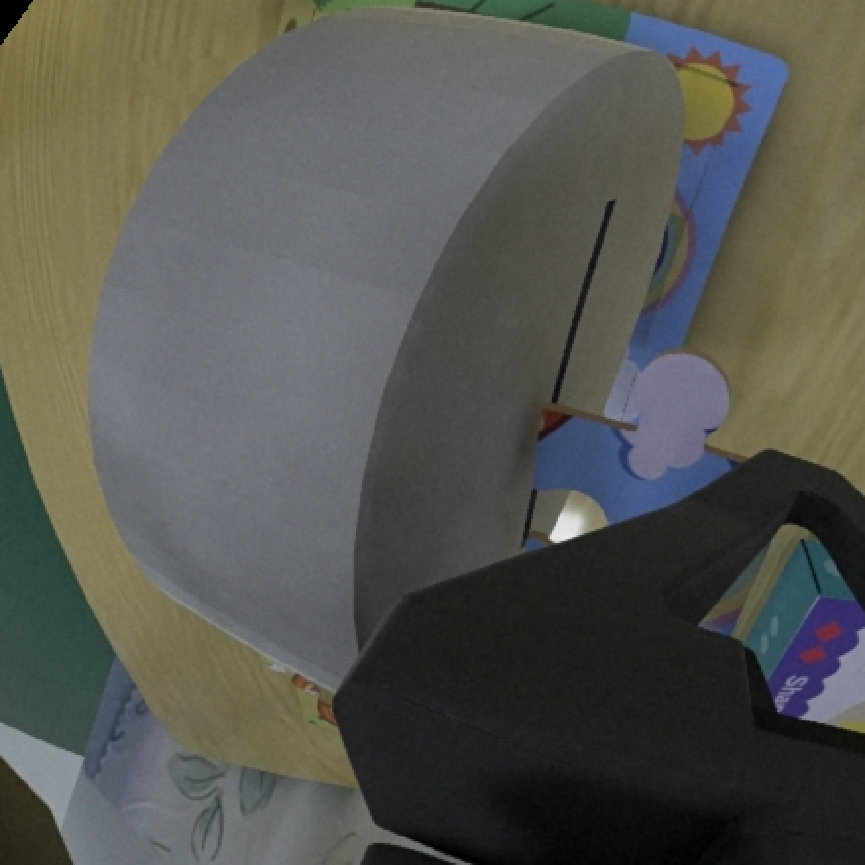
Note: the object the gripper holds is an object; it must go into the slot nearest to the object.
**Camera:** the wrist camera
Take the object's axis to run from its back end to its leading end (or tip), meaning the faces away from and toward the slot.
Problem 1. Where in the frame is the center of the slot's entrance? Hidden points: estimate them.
(555, 398)
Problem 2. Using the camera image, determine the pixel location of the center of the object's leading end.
(530, 509)
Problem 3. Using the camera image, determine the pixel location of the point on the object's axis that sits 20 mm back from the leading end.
(637, 539)
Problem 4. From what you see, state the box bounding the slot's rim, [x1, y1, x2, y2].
[519, 198, 617, 553]
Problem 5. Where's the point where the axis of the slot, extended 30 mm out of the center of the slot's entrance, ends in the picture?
(709, 457)
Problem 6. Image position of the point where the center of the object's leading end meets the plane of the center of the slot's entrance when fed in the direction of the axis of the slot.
(513, 502)
